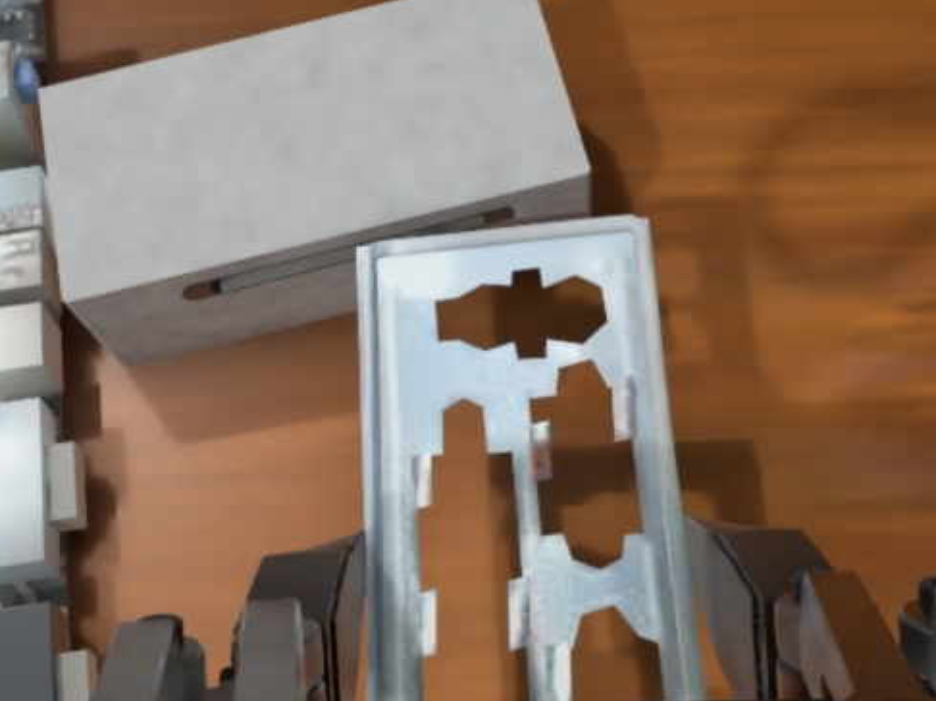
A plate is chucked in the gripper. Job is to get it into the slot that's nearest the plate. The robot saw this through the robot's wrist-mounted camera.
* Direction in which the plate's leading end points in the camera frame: [-0.04, -0.88, 0.48]
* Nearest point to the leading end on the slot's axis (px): x=358, y=304
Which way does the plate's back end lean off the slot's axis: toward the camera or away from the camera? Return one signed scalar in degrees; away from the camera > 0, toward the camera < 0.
-1.6
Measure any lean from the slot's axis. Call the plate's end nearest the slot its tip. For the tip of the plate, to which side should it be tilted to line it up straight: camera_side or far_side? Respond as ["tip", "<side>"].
["tip", "camera_side"]
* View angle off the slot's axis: 66.0°
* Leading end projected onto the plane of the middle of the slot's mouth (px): x=485, y=172
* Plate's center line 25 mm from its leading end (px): x=510, y=363
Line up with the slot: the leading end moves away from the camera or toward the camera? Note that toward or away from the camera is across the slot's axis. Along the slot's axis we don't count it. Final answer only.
Away
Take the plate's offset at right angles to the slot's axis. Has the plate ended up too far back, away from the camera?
No
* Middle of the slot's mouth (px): x=347, y=252
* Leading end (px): x=500, y=226
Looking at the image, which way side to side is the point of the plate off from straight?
Right
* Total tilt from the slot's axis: 10.2°
